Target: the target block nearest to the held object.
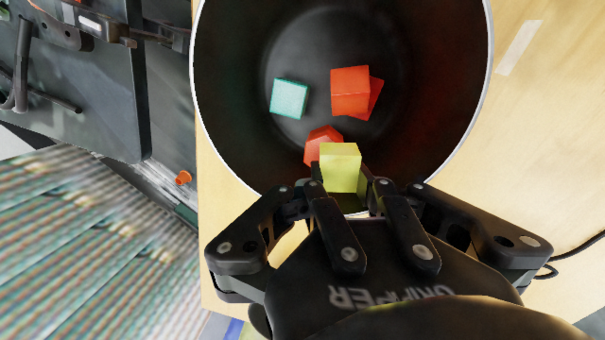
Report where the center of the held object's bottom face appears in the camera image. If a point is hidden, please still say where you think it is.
(336, 159)
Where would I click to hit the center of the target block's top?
(323, 155)
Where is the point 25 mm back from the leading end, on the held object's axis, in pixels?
(338, 173)
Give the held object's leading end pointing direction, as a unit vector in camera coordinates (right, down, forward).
[0.08, -0.49, 0.87]
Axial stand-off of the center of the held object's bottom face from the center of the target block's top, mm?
Hard to tell at this size: roughly 5 to 25 mm. A closer look would help.
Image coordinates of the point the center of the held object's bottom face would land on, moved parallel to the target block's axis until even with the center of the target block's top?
(336, 154)
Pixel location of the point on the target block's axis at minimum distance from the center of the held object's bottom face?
(322, 160)
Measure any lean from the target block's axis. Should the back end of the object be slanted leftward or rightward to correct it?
It should be slanted leftward.
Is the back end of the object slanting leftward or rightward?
It slants rightward.
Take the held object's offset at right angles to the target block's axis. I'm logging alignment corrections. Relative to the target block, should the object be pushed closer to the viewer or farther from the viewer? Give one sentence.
It should be pushed farther from the viewer.
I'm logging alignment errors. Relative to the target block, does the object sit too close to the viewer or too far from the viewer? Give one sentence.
It sits too close to the viewer.
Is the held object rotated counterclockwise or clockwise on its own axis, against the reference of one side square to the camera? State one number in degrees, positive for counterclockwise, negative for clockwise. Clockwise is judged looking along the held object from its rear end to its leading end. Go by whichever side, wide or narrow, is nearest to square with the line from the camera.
-12
